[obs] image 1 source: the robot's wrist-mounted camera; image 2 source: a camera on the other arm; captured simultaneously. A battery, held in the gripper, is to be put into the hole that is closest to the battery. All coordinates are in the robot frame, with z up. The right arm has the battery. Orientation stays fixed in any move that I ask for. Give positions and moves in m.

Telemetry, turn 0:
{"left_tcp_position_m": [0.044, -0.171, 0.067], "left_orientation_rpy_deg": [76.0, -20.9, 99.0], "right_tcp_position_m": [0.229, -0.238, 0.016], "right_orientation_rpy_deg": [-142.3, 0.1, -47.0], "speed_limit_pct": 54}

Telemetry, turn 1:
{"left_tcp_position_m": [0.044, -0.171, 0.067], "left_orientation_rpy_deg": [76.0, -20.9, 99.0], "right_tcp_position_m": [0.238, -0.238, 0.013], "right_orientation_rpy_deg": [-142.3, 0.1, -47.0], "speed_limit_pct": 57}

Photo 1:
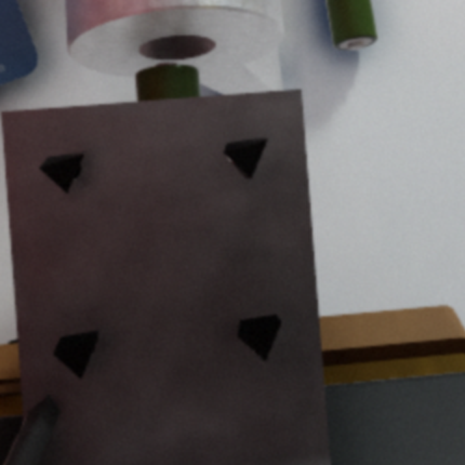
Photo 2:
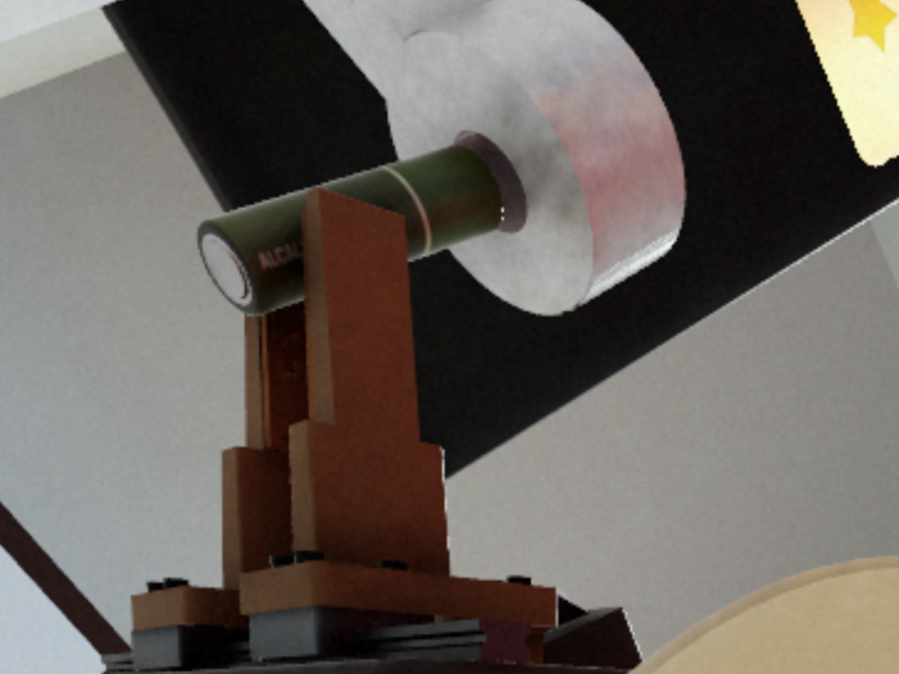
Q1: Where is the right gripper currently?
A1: [0.238, -0.238, 0.013]
